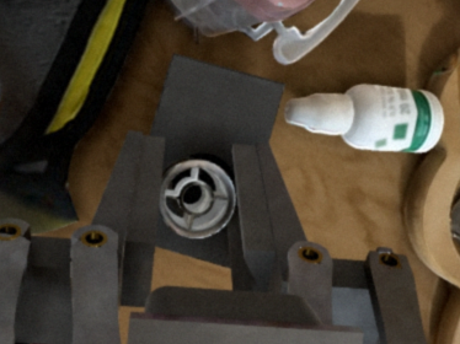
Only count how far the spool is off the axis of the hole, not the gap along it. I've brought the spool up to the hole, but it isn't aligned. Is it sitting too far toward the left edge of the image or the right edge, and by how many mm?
The left edge, 4 mm
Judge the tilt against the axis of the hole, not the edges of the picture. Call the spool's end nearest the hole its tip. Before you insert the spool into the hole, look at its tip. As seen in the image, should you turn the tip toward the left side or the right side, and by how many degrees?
The right side, 10 degrees
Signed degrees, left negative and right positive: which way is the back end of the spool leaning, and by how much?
+10°
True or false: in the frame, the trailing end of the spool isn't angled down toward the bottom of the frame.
True
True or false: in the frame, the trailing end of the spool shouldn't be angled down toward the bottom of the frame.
False
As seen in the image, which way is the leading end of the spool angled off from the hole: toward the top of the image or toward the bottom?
bottom
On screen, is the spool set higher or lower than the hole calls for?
lower
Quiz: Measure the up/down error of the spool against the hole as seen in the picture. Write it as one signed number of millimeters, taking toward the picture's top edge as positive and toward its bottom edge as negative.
-1 mm
